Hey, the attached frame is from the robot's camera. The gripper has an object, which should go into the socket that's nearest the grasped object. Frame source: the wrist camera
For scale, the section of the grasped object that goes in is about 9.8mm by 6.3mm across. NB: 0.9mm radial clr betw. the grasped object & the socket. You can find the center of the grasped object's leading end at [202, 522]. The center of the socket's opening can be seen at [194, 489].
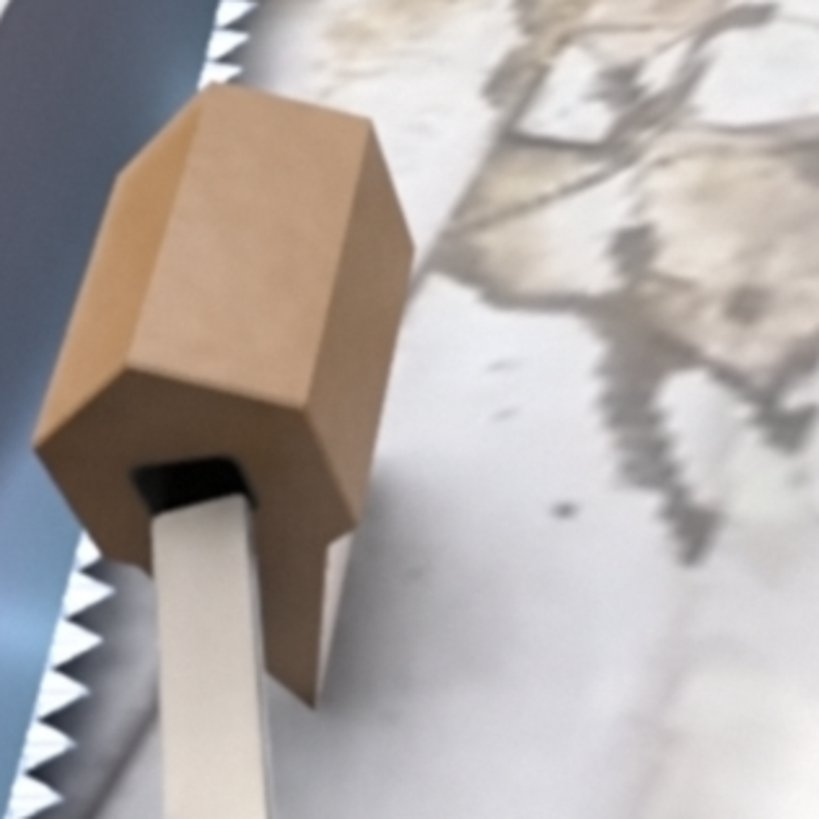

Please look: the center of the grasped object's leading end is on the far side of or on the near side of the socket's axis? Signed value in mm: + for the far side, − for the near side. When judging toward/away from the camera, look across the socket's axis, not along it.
0

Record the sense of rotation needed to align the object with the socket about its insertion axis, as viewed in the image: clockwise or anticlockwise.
anticlockwise

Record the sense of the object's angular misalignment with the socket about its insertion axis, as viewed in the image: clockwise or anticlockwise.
clockwise

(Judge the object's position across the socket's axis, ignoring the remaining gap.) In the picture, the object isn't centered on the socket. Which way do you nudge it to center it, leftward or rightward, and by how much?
Leftward, 2 mm

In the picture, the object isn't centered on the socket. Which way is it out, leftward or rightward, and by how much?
Rightward, 2 mm

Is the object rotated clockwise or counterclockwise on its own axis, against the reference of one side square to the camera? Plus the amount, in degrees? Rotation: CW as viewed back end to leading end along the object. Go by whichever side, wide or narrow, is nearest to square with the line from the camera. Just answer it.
Counterclockwise, 8°

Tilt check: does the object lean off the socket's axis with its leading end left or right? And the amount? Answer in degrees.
Left, 14°

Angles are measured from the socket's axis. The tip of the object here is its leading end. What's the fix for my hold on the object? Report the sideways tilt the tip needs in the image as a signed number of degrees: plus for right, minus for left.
14°

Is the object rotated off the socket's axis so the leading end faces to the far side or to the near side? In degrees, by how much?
Far side, 3°

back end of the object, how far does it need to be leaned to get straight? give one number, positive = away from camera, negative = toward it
+3°
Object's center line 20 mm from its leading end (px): [213, 685]
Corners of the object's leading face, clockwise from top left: [148, 510], [245, 492], [256, 534], [161, 550]
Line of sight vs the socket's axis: 50°
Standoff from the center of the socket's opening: 4 mm
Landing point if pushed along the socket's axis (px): [210, 492]
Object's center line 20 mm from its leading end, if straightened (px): [161, 684]
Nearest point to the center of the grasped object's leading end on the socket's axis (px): [186, 519]
